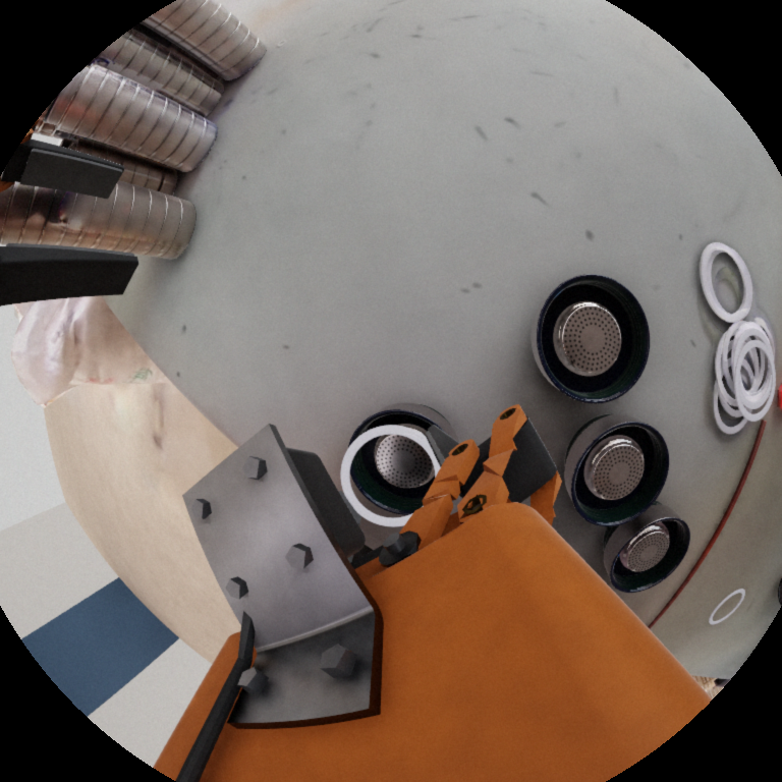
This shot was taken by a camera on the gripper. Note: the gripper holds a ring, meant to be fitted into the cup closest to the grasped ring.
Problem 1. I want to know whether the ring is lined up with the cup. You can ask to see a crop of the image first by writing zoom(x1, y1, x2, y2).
zoom(310, 370, 500, 560)
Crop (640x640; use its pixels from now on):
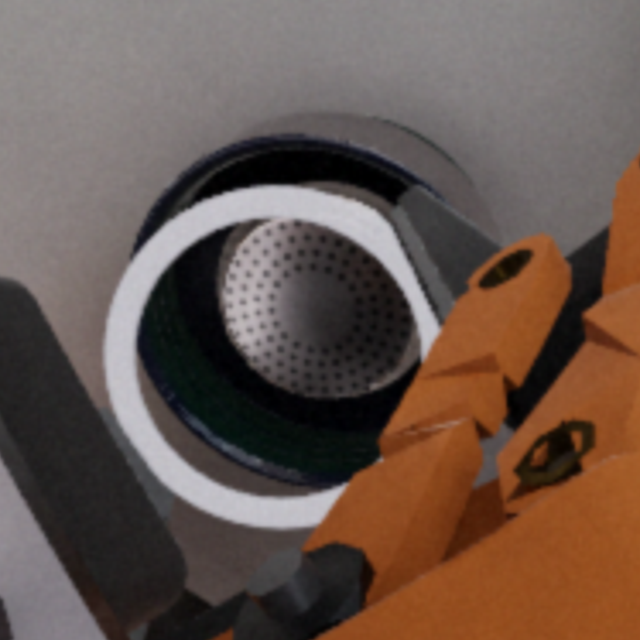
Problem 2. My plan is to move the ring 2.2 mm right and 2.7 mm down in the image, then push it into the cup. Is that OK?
No. That move goes the wrong way. Swing the ring's back end 9° left and 16° down in the image, pivoting on its leading end. Move the ring 2.2 mm right and 2.7 mm up in the image. Then guide it straight in.
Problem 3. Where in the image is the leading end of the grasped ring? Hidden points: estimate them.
[276, 360]
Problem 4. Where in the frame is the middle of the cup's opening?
[305, 324]
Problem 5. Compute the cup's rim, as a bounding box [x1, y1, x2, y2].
[135, 145, 490, 481]
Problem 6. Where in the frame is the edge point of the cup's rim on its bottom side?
[303, 480]
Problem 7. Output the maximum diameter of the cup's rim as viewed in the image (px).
367 px
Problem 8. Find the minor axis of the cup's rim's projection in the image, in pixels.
323 px
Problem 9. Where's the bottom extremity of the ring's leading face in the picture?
[270, 525]
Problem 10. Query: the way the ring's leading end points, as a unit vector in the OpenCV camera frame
[0.13, 0.10, 0.99]
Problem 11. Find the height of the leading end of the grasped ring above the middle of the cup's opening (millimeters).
9.9 mm
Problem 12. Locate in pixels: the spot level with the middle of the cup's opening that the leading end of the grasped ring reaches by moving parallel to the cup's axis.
[293, 337]
